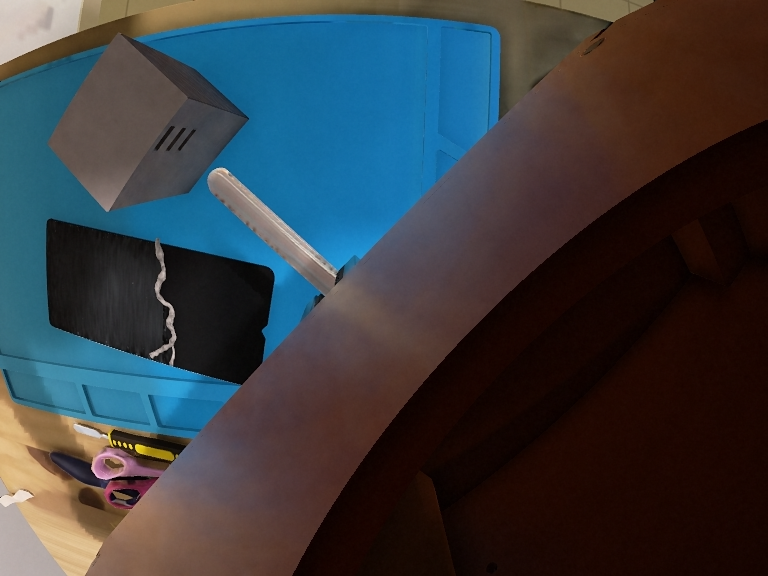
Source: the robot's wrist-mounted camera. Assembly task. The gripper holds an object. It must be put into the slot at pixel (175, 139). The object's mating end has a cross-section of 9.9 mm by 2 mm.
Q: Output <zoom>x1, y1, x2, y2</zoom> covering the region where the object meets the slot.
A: <zoom>160, 100, 310, 250</zoom>
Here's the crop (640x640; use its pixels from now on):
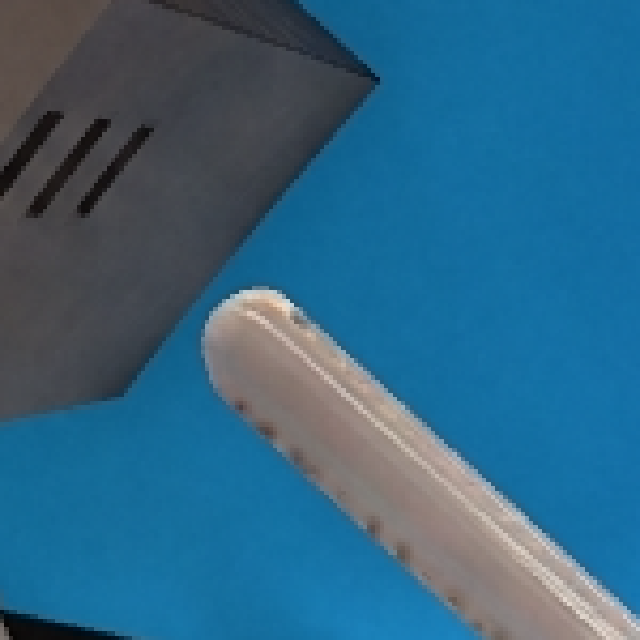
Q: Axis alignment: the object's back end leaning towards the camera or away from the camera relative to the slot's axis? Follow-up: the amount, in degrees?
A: 0 degrees
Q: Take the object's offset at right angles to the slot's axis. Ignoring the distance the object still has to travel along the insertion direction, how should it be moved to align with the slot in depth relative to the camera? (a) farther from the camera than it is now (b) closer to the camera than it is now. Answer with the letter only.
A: a
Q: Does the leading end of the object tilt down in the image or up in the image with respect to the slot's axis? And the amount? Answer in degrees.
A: down, 1 degree
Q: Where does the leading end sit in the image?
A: (217,308)
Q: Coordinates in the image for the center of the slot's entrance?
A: (67,168)
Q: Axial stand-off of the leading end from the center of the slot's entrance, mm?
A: 22.6 mm
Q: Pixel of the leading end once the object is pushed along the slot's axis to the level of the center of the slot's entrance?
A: (47,143)
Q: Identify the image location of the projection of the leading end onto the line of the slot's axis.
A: (230,327)
